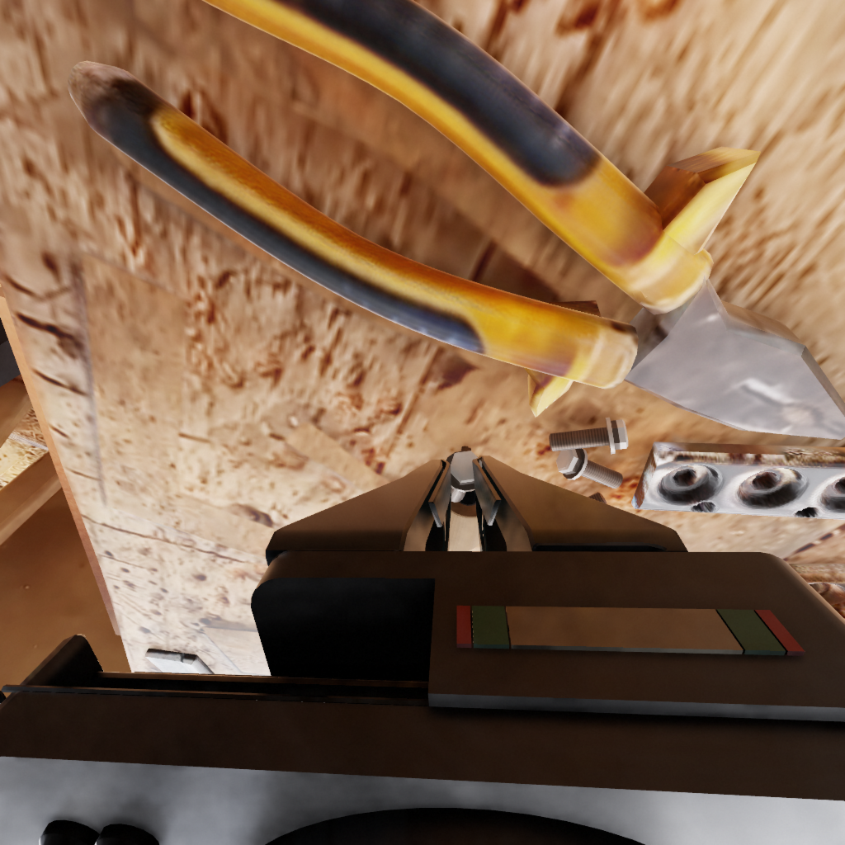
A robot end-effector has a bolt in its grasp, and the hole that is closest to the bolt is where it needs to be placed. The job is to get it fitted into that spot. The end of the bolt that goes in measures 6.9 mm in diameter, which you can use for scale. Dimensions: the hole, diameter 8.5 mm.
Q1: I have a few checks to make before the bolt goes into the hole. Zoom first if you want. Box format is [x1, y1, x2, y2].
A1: [400, 400, 530, 530]
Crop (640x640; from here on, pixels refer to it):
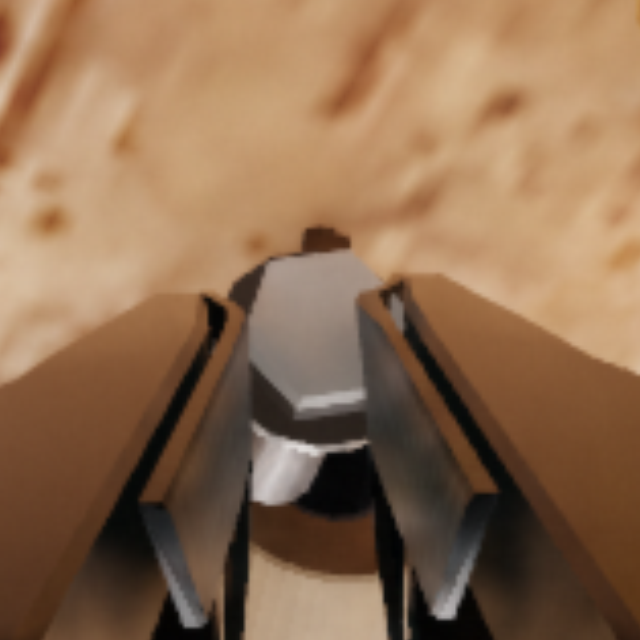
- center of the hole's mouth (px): [330, 470]
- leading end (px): [269, 461]
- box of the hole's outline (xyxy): [274, 427, 386, 516]
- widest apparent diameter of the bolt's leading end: 96 px
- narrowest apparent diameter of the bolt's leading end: 88 px
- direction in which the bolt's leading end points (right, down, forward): [-0.07, 0.48, 0.88]
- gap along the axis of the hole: 2.9 mm
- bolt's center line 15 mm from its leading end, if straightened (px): [302, 317]
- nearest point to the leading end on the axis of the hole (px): [337, 445]
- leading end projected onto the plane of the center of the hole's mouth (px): [263, 486]

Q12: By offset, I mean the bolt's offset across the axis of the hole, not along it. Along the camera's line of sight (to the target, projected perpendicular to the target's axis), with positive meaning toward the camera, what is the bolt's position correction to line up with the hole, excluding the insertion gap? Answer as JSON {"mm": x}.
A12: {"mm": -3.1}

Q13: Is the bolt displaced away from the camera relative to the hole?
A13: No

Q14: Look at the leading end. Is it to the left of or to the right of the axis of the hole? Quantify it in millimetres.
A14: 4.5 mm left

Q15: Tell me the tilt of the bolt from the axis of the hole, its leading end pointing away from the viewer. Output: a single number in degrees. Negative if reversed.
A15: 20
